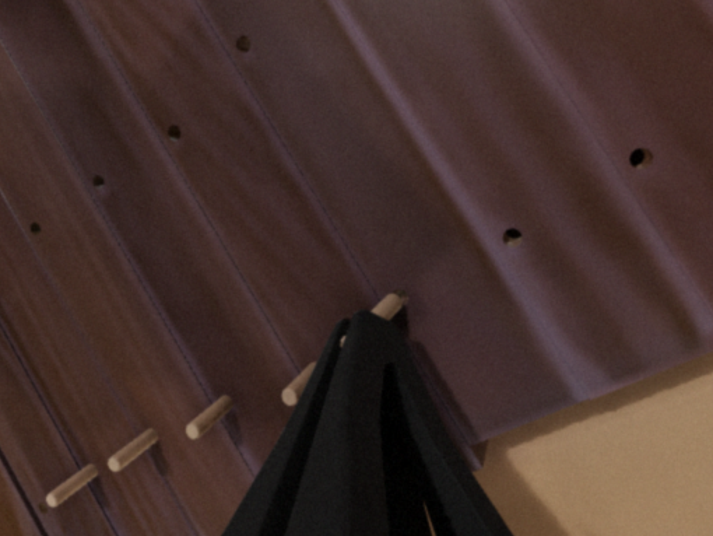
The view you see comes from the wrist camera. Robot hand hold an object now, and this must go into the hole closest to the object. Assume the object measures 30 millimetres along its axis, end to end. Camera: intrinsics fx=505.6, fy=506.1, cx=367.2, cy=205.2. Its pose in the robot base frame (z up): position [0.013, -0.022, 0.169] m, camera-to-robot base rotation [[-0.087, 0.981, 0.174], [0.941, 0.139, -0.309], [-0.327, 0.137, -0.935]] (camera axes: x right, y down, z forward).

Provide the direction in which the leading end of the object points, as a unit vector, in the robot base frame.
[-0.12, 0.12, -0.99]
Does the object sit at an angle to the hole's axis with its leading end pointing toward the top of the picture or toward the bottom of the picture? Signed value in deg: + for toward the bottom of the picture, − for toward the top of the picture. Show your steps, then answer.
Leading end at [394, 301]
10 mm back along its center line: [381, 314]
If it were straight, that would be at [385, 311]
The difference has a component of 3.5 px toward the bottom of the picture
At about 3.29 px/mm, that's 3.5 / 3.29 = 1.1 mm
Its tail end leans asin(1.1 / 10) = 6° that way, so its leading end points toward the top of the picture
Final answer: -6
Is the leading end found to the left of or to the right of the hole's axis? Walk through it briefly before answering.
Leading end at [394, 301], hole at [399, 297]
Gap along the axis ≈ 1.4 mm
Pushed straight in, it lands at [395, 299]
Its miss has a component of 4.1 px to the left
Scale that way ≈ 3.12 px/mm
Offset = 4.1 / 3.12 = 1.3 mm
Final answer: Left
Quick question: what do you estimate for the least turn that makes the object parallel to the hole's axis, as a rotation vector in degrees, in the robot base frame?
[-7, -7, 0]
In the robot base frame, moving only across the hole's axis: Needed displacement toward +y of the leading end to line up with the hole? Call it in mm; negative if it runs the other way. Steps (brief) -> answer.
Move to the right ≈ 1.3 mm, along [-0.09, 1.00, 0.00]
Move toward the bottom of the picture ≈ -0.9 mm, along [1.00, 0.09, 0.00]
y: 1.3 × 1.0 + -0.9 × 0.09 = 1.2 mm
Final answer: 1.2
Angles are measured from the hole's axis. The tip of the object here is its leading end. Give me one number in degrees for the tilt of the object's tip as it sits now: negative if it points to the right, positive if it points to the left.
-7°
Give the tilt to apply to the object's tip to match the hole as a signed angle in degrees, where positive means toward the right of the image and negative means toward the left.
-7°
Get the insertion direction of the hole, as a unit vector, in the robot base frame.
[0.00, 0.00, -1.00]
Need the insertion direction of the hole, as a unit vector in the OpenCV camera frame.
[0.33, -0.14, 0.93]
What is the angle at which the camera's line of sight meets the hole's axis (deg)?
24 deg
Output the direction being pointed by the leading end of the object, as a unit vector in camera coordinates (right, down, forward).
[0.44, -0.23, 0.87]
